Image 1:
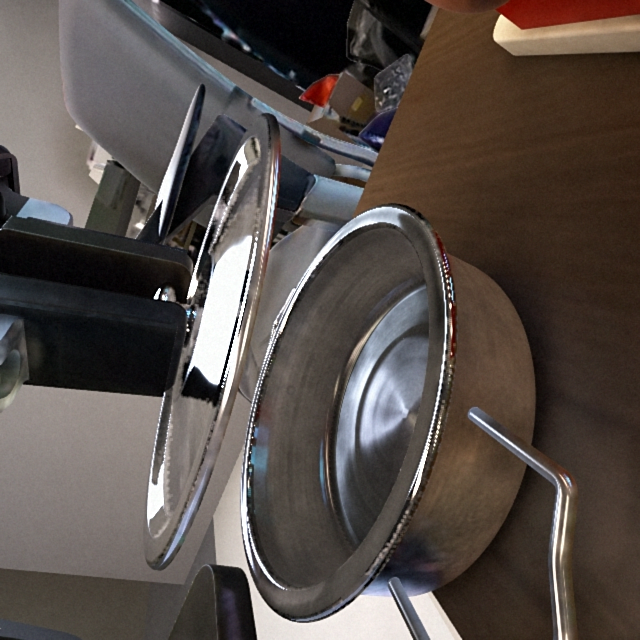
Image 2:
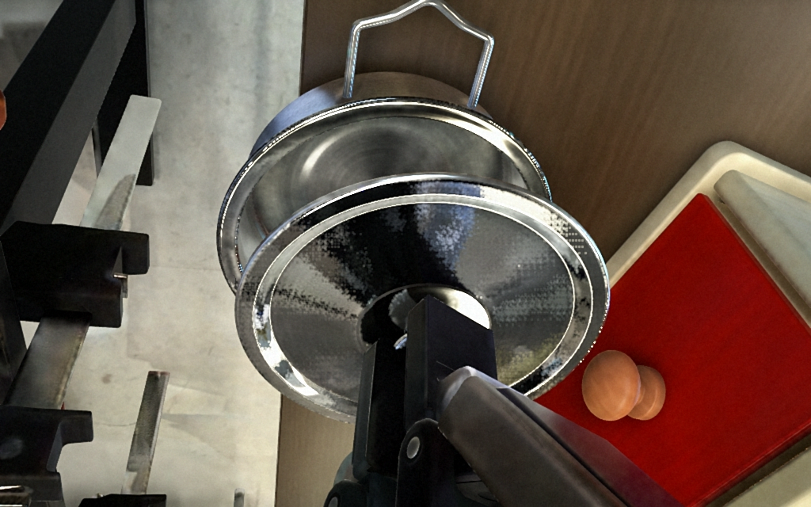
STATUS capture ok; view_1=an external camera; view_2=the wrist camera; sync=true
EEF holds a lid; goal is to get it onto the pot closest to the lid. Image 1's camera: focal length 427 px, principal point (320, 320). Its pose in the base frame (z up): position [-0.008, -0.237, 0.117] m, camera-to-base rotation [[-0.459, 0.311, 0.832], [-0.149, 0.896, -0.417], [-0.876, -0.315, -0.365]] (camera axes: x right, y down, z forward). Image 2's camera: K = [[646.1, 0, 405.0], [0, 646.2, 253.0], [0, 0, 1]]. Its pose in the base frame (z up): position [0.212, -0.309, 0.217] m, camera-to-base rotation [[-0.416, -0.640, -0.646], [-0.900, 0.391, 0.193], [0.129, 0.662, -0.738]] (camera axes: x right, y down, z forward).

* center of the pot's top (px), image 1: (312, 385)
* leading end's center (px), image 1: (208, 329)
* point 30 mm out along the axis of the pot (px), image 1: (198, 352)
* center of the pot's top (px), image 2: (389, 250)
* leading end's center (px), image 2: (422, 320)
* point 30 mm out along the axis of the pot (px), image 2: (402, 324)
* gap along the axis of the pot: 2.96 cm
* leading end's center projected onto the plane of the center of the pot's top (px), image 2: (408, 247)
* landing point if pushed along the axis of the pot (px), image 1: (318, 364)

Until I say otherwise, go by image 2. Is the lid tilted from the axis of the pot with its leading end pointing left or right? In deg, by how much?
5° right

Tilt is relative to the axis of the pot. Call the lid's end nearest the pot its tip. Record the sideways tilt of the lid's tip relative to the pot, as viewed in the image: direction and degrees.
Right, 5°

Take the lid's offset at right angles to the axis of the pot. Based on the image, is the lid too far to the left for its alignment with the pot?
No
